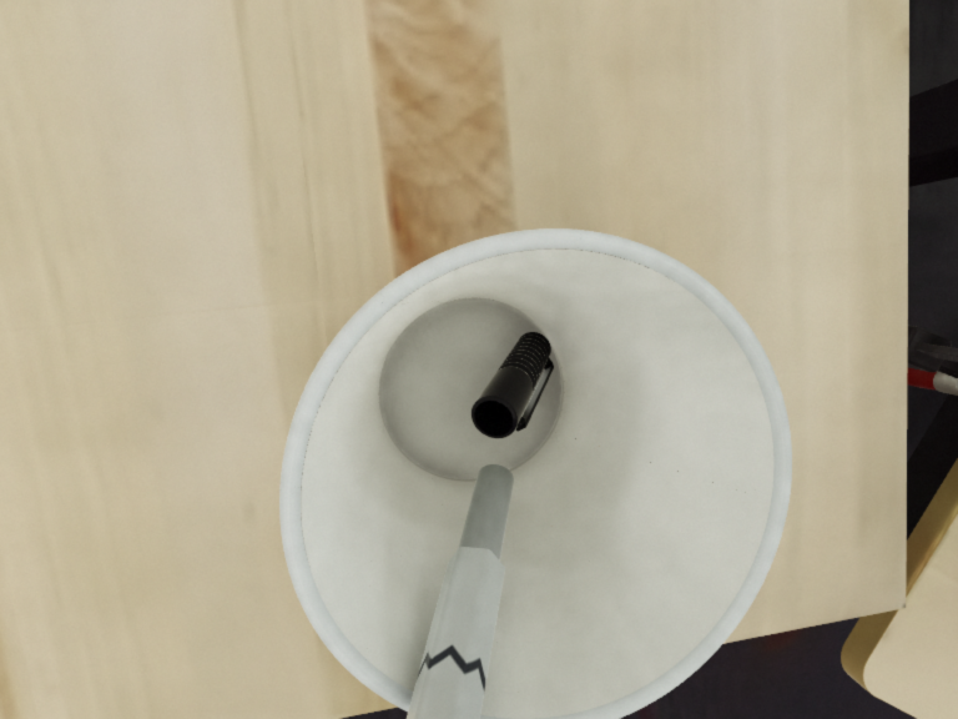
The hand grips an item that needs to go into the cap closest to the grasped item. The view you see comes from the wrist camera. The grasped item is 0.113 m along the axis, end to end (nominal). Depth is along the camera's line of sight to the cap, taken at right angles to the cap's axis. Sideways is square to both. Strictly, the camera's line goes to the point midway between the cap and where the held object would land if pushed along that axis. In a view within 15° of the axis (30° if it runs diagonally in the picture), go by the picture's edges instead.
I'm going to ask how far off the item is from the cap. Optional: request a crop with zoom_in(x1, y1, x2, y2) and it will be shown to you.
zoom_in(330, 330, 610, 610)
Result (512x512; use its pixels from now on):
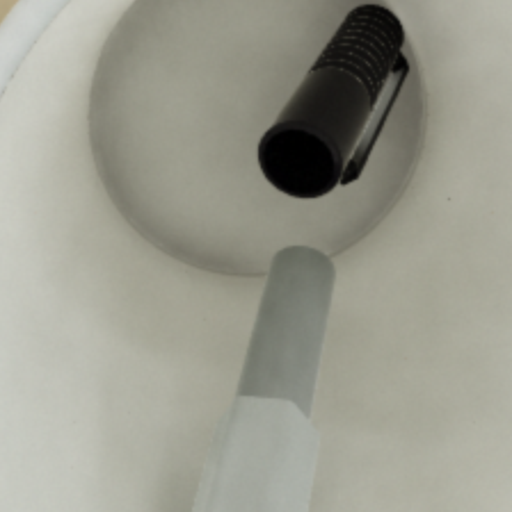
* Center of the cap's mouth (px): [298, 161]
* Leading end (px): [302, 272]
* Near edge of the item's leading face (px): [315, 248]
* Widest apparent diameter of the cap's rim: 74 px
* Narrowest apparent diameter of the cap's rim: 60 px
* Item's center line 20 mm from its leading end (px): [277, 385]
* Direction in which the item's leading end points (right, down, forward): [0.17, -0.48, 0.86]
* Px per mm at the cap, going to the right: 7.2
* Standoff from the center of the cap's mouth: 12.5 mm
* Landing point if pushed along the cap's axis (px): [327, 220]

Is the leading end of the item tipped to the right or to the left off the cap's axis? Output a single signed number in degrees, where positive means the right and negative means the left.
-9

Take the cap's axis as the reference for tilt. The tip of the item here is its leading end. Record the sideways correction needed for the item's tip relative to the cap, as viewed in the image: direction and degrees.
Right, 9°

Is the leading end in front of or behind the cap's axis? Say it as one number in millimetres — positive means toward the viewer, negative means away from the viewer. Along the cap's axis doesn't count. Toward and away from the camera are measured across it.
-6.6

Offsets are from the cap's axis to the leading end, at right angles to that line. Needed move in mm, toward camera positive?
6.6 mm
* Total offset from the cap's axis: 9.9 mm
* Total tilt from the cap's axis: 9 degrees
